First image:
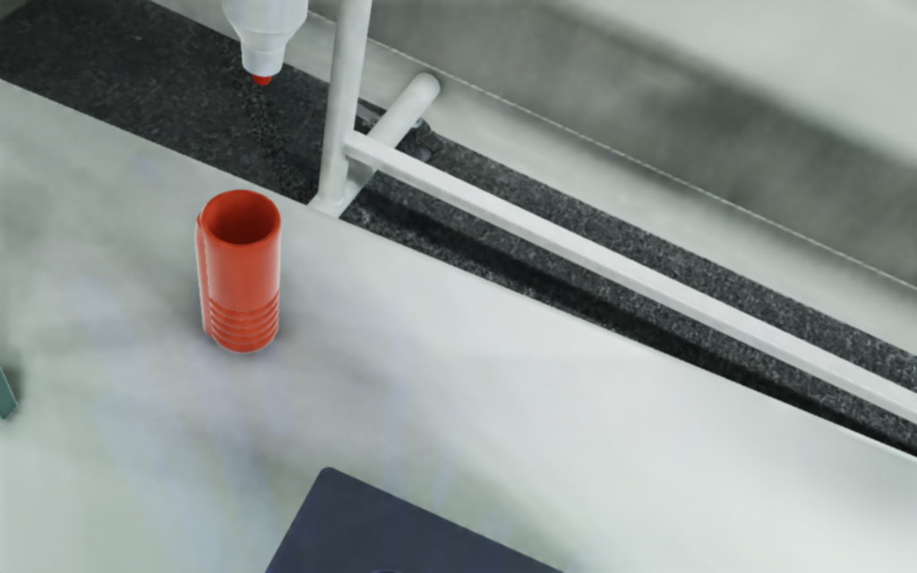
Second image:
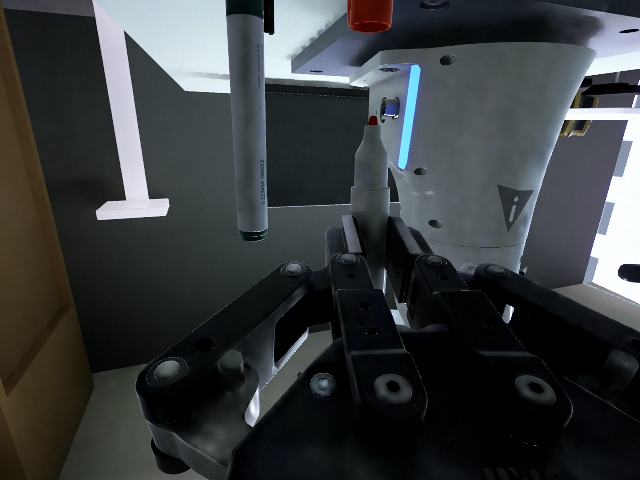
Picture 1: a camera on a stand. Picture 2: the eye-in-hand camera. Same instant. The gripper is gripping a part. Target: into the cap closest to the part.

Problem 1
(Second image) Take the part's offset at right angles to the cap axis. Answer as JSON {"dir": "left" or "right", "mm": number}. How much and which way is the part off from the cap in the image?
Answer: {"dir": "right", "mm": 3.3}
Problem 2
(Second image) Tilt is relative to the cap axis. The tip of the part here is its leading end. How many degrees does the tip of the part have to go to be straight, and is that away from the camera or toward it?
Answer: 4.2°, toward the camera
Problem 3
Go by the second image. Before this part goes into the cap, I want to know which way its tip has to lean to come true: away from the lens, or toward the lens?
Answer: Toward the lens
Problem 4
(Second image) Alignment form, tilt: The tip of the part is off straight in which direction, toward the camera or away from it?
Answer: The tip is off straight by 4.2° away from the camera.
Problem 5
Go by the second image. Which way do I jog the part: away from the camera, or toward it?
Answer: away
